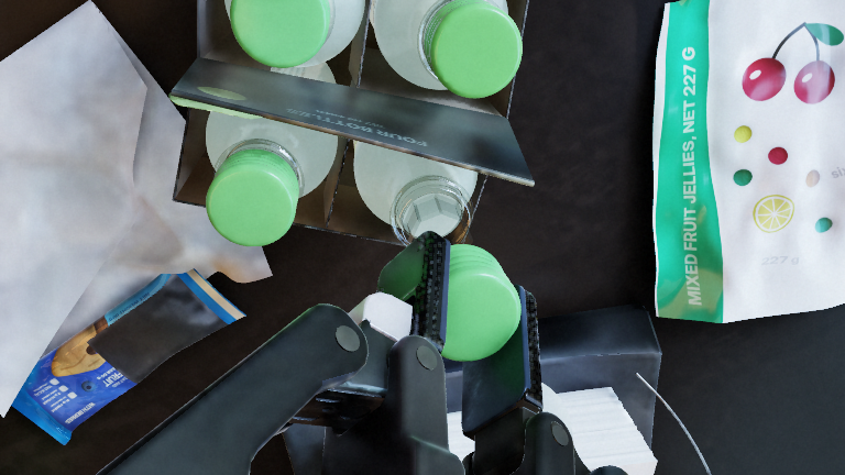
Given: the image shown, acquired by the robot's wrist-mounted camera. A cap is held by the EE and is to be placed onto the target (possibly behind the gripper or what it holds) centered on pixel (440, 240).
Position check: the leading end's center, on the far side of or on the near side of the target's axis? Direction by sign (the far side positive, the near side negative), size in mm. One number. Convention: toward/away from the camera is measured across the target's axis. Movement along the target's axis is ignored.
-0.3
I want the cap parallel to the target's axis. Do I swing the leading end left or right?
right
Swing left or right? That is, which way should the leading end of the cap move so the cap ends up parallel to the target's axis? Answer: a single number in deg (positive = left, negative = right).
-4
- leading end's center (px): (455, 286)
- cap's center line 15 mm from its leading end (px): (469, 314)
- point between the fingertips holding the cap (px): (456, 282)
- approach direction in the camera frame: [-0.11, -0.40, 0.91]
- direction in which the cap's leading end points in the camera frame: [-0.18, -0.38, 0.91]
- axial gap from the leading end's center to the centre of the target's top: 30.7 mm
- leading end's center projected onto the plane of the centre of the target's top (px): (440, 239)
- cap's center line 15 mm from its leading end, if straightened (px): (465, 315)
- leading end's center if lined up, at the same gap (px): (455, 287)
